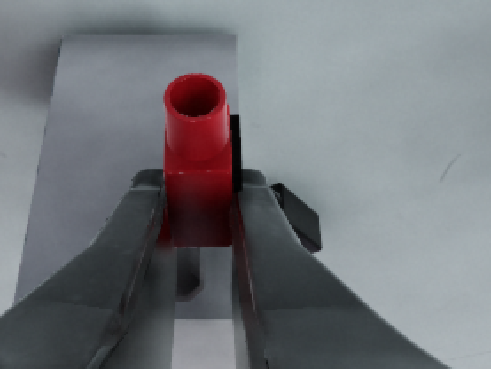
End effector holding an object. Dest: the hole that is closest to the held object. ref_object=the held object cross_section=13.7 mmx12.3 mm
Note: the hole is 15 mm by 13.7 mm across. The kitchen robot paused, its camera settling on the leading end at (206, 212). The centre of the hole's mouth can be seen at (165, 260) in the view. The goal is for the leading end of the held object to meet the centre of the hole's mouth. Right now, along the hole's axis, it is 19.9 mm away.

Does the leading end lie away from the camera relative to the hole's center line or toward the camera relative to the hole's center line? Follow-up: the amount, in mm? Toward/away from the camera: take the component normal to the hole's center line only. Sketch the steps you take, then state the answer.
Leading end at (206, 212), hole at (165, 260)
Gap along the axis ≈ 19.9 mm
Pushed straight in, it lands at (208, 265)
Its miss has a component of 9.1 px toward the camera
Scale that way ≈ 4.66 px/mm
Offset = 9.1 / 4.66 = 2.0 mm
Answer: 2.0 mm toward
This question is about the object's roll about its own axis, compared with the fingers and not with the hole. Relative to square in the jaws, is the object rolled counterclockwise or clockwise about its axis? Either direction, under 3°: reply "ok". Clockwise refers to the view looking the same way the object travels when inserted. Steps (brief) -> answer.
Across its leading end, its midline runs from (172, 213) to (241, 211)
Square in the fingers, that would run from (172, 212) to (241, 212)
So it's rolled about 1° counterclockwise
Answer: ok
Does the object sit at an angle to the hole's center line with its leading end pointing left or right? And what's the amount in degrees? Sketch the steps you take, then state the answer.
Leading end at (206, 212)
30 mm back along its center line: (200, 109)
If it were straight, that would be at (204, 107)
The difference has a component of 3.6 px left
At about 6.7 px/mm, that's 3.6 / 6.7 = 0.5 mm
Its back end leans asin(0.5 / 30) = 1° that way, so its leading end points right
Answer: 1° right
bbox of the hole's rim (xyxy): [127, 226, 200, 296]
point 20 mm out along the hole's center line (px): (159, 206)
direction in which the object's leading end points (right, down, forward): [0.03, 0.66, 0.75]
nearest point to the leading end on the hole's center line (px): (159, 206)
